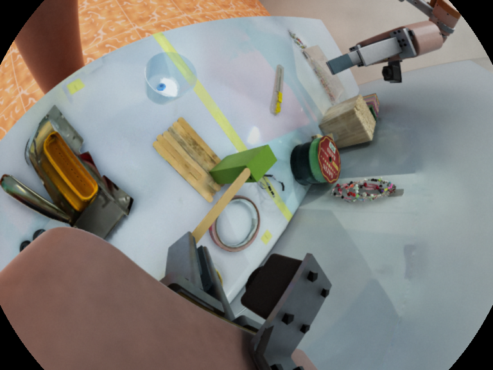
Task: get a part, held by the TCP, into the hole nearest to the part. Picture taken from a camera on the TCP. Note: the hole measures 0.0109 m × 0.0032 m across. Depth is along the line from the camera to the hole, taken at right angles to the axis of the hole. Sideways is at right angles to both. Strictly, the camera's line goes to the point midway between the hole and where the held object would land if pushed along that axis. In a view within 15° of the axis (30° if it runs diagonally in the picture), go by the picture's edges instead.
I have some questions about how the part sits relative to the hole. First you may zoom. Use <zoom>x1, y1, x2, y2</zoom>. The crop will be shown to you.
<zoom>180, 110, 280, 210</zoom>
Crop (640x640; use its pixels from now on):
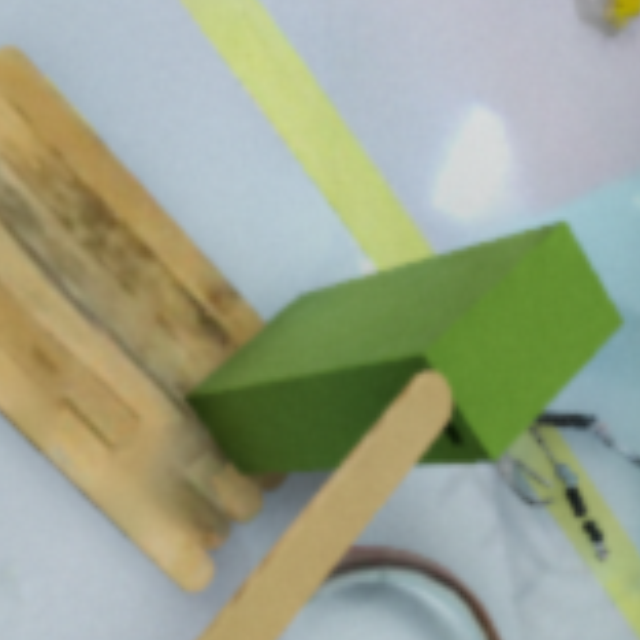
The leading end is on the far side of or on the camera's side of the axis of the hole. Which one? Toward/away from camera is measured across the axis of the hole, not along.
camera's side
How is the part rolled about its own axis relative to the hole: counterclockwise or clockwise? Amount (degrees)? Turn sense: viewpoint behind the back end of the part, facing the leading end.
Hard to tell from this view: somewhere between 42° clockwise and 10° clockwise. A closer look or another angle would help.
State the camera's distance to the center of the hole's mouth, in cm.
19.6 cm
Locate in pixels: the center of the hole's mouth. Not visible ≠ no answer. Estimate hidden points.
[443, 419]
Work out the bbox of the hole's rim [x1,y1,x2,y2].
[420, 391, 466, 446]
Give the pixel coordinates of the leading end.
[444, 384]
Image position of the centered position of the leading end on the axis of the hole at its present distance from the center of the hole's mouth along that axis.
[440, 422]
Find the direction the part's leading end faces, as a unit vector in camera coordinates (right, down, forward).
[0.51, -0.67, 0.54]
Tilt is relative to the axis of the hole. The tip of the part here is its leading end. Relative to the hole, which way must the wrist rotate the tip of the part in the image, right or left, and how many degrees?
Right, 5 degrees
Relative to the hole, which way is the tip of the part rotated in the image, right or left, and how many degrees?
Left, 5 degrees
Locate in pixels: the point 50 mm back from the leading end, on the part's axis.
[255, 617]
